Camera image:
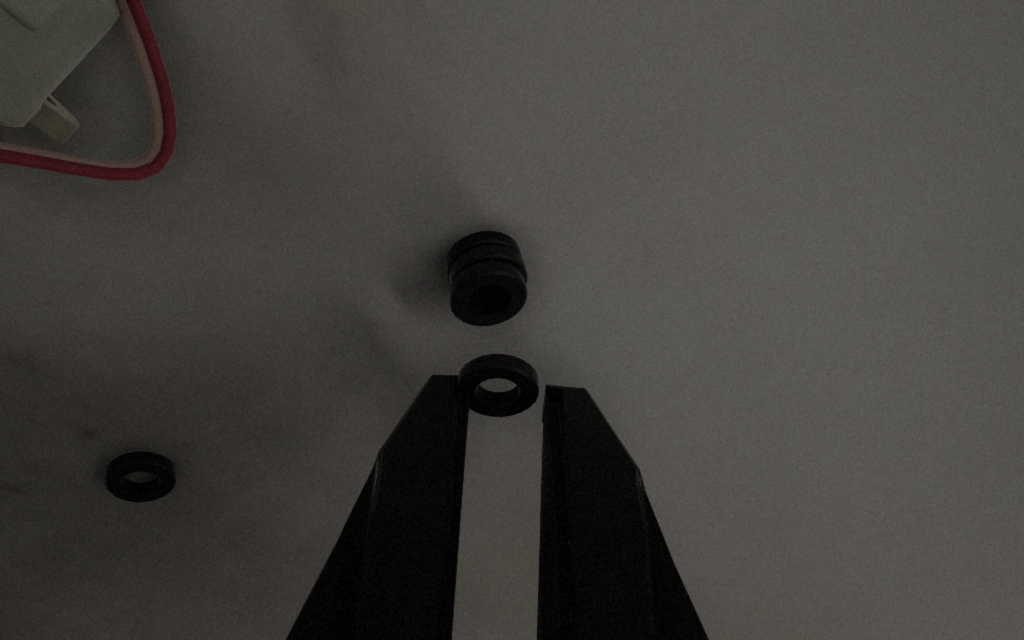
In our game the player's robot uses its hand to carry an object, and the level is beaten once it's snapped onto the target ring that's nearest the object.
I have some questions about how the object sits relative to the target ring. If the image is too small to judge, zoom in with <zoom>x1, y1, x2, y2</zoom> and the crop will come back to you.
<zoom>360, 210, 600, 450</zoom>
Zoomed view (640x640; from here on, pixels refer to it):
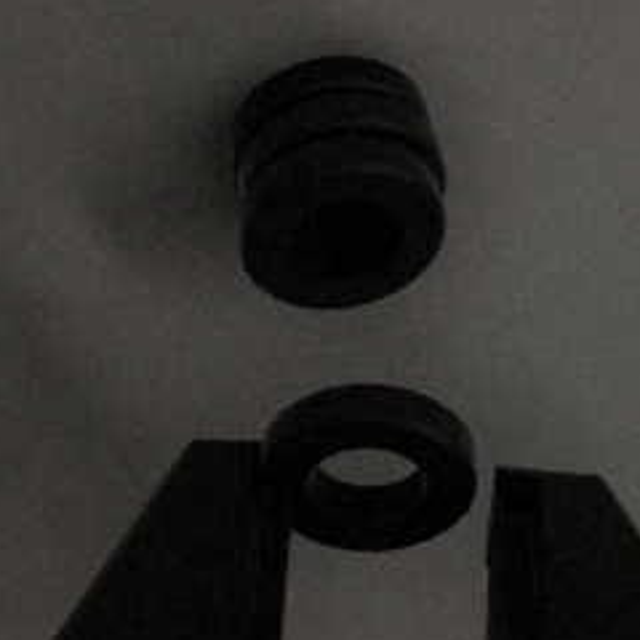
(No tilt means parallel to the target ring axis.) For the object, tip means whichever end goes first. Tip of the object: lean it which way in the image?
Left
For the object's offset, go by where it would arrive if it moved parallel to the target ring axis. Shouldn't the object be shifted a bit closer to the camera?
Yes
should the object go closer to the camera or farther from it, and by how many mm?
closer to the camera, 3.1 mm
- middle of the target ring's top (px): [344, 242]
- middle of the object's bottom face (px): [368, 450]
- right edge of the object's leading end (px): [476, 441]
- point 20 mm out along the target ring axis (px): [426, 588]
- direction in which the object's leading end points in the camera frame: [0.01, -0.74, 0.68]
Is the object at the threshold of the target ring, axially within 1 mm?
no
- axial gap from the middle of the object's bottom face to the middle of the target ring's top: 0.96 cm
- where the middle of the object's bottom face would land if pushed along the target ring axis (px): [332, 292]
